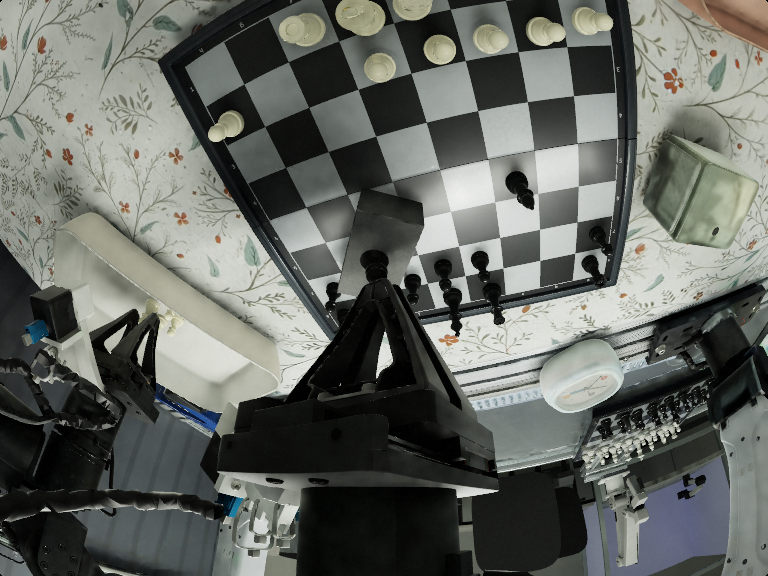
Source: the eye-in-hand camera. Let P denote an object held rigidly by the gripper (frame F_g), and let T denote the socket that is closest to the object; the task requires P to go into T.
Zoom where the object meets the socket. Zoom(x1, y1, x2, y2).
zoom(330, 230, 430, 330)
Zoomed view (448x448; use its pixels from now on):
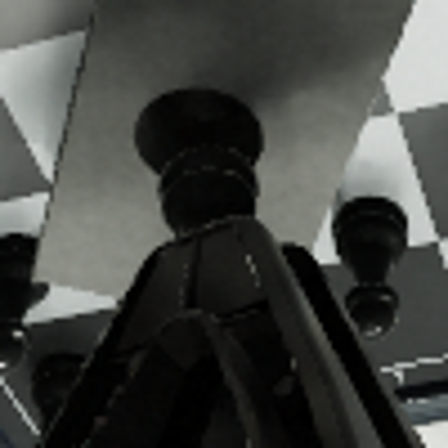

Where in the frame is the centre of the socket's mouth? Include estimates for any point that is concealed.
(198, 139)

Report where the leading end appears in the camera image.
(208, 180)

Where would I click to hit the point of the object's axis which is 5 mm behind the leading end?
(209, 209)

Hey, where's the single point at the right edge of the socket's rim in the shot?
(263, 145)

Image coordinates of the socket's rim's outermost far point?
(193, 187)

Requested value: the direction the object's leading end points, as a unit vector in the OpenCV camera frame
[-0.04, -0.74, 0.67]

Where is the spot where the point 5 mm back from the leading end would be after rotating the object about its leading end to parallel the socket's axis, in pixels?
(205, 207)

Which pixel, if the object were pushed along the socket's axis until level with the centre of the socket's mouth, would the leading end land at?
(212, 140)

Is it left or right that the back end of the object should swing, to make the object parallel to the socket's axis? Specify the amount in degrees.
5.3 degrees left

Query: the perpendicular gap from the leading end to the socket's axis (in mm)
1.7
